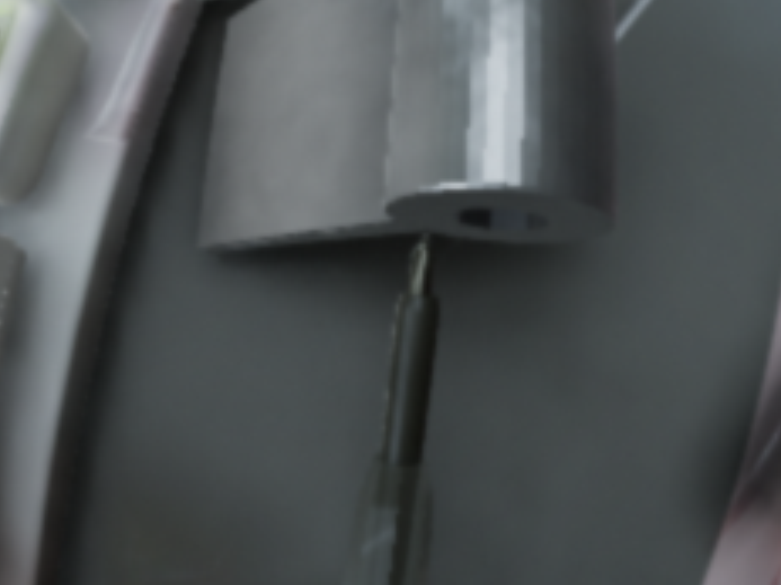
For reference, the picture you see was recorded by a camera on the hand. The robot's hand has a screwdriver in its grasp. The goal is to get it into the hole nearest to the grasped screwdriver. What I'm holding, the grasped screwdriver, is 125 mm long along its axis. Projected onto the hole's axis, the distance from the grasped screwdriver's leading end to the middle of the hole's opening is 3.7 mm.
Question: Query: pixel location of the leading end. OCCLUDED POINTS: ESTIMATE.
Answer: (426, 231)

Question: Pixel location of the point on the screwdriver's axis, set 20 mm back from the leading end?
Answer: (409, 386)

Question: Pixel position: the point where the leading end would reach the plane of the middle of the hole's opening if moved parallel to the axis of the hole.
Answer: (428, 202)

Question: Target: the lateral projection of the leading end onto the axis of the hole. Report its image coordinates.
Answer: (498, 246)

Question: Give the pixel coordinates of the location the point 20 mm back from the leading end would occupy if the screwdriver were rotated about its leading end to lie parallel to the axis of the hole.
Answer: (414, 391)

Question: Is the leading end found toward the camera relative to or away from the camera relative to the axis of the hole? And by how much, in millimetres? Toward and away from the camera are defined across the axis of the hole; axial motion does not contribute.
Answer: 7.0 mm toward

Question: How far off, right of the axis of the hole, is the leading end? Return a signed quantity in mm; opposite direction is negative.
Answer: -9.5

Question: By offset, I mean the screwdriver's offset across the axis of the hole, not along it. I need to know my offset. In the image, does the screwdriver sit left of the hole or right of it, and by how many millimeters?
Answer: Left of it, 9.5 mm

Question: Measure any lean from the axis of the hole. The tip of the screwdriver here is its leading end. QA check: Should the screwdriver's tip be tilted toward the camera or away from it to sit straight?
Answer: The tip should be tilted 10.8° away from the camera.

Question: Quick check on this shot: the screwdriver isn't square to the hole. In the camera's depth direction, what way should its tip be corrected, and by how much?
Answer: Away from the camera, 10.8°

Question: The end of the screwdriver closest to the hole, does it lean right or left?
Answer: It leans right.
